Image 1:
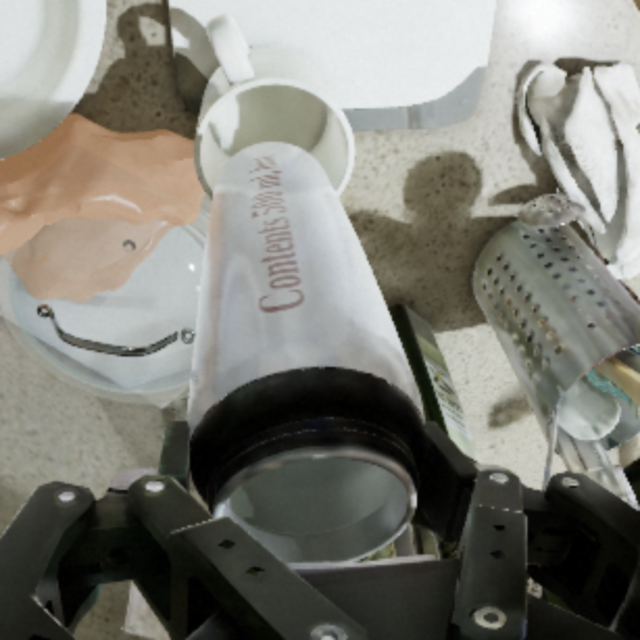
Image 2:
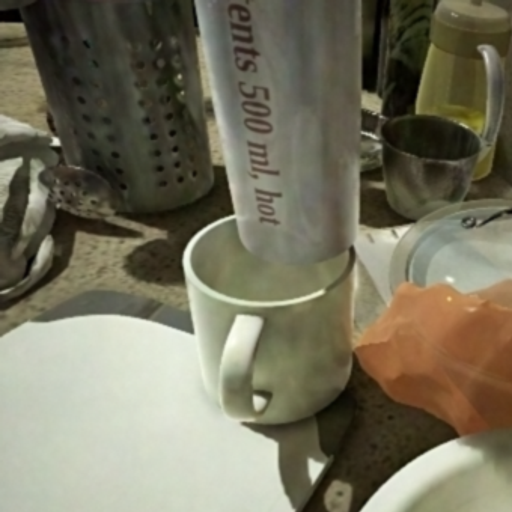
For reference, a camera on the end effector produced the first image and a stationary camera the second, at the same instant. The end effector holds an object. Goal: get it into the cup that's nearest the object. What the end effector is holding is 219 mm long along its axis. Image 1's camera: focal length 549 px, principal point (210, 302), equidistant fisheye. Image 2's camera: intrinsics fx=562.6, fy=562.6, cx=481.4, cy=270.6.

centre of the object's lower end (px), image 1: (272, 198)
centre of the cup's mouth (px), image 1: (274, 156)
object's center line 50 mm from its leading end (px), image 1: (278, 234)
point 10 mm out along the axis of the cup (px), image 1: (275, 162)
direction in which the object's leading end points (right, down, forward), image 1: [0.04, -0.54, 0.84]
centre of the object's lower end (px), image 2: (300, 228)
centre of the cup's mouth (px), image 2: (273, 252)
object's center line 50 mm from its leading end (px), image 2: (294, 155)
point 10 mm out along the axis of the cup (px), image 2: (272, 238)
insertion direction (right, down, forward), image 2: [-0.17, 0.78, 0.60]
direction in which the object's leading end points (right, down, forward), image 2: [-0.14, 0.75, 0.65]
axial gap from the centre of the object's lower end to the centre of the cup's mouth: 3.3 mm
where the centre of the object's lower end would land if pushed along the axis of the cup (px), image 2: (300, 232)
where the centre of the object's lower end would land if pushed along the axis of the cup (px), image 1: (272, 195)
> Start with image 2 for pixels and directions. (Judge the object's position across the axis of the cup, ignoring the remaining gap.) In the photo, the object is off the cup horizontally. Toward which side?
The right side
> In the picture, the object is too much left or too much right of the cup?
Too much right
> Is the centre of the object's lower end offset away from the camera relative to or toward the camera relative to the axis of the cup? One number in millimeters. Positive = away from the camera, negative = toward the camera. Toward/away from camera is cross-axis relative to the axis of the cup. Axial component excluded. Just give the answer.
19.4
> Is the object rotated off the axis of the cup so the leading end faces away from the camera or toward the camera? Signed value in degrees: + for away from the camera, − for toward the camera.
3
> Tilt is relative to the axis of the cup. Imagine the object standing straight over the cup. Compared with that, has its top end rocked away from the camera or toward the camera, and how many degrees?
Toward the camera, 3 degrees.
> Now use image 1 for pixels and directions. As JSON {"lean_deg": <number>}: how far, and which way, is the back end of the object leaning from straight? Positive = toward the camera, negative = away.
{"lean_deg": 4}
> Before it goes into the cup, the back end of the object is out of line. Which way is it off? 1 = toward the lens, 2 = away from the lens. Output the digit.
1
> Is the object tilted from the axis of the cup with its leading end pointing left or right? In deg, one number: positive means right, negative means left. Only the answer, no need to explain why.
-1
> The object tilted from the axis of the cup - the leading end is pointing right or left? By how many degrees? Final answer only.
left, 1°
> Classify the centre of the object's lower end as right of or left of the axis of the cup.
left
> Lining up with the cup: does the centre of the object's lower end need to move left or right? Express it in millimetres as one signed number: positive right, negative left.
4.8
